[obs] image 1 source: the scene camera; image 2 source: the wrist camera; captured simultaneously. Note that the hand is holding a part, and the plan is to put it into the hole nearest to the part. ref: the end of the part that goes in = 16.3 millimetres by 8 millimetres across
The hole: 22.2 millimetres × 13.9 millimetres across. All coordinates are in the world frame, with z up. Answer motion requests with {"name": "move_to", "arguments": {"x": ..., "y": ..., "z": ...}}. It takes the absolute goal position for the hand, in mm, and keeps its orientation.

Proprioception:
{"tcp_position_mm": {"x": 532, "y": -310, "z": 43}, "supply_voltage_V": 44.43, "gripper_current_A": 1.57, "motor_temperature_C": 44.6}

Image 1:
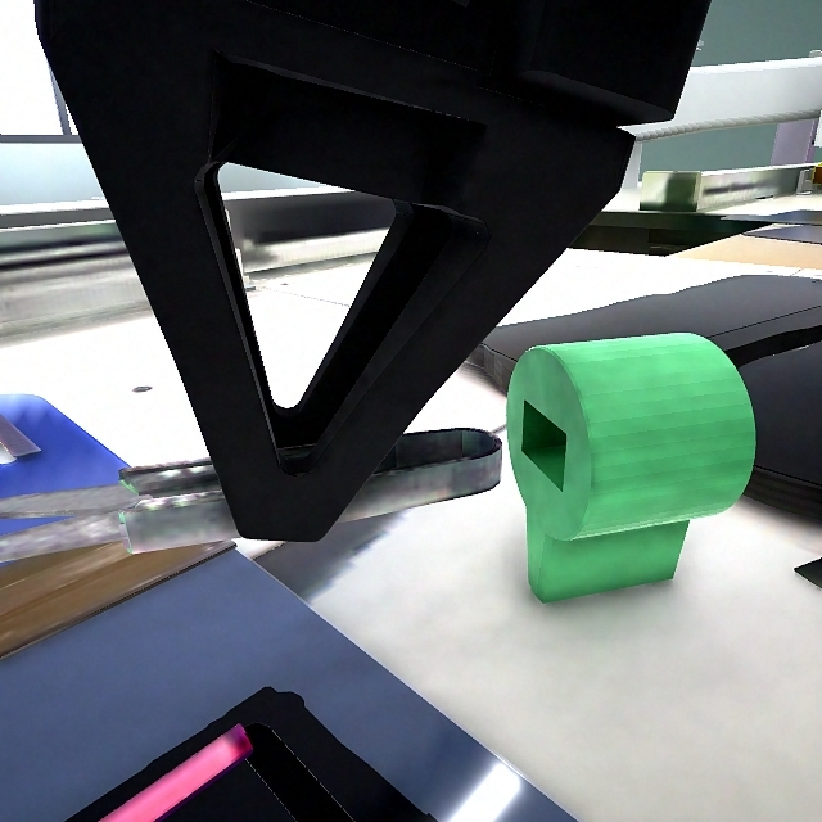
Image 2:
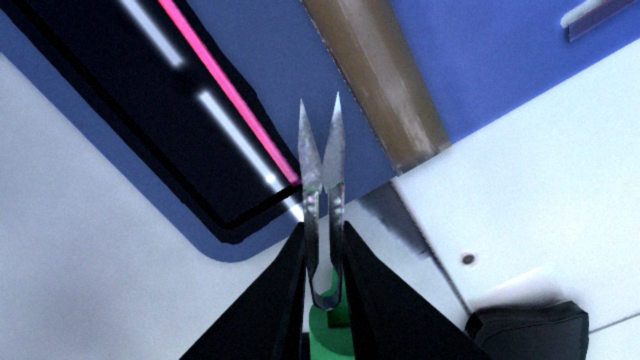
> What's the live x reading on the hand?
532
